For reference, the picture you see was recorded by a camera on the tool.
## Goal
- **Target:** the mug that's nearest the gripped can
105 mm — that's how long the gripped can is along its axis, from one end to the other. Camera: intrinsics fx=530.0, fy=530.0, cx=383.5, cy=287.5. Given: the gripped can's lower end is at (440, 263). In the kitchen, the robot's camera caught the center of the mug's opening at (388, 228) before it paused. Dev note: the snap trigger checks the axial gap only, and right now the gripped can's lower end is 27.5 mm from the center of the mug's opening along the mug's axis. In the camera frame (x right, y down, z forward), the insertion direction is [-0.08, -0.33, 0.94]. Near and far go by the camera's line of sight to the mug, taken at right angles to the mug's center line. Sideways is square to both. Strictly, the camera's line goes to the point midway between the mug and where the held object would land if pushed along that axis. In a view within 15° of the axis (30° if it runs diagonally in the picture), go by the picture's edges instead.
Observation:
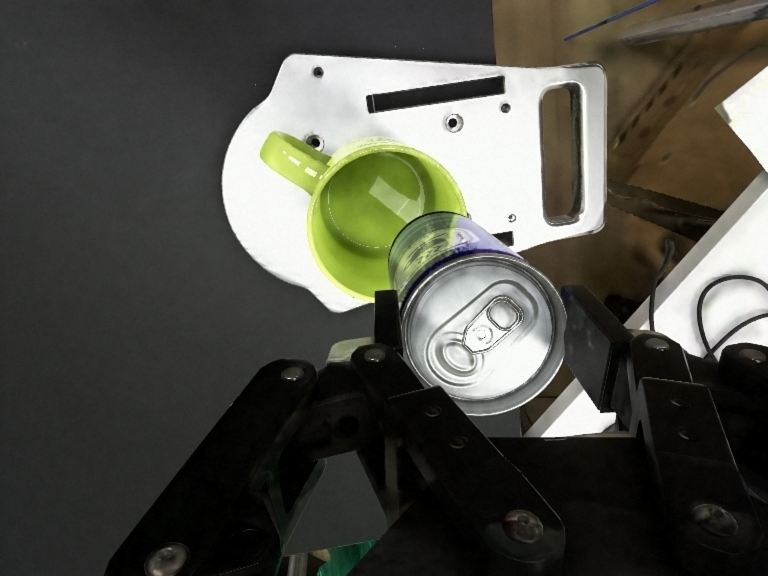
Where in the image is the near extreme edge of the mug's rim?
(351, 159)
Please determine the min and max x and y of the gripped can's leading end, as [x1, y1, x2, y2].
[387, 210, 493, 314]
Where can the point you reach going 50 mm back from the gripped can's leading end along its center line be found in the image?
(456, 290)
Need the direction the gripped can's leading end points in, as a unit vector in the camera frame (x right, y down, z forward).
[-0.02, -0.26, 0.97]
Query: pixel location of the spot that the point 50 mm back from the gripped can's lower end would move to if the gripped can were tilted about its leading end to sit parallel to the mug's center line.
(462, 299)
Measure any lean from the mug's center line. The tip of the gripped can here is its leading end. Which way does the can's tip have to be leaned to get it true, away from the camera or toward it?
Toward
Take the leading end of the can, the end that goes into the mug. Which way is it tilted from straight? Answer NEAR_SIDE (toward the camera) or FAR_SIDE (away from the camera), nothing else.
FAR_SIDE
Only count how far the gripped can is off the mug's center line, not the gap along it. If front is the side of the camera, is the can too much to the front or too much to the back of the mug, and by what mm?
Too much to the back, 21.4 mm.
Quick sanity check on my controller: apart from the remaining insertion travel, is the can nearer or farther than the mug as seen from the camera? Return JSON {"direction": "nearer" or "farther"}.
{"direction": "farther"}
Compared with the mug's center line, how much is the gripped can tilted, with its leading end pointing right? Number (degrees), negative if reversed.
+1.0
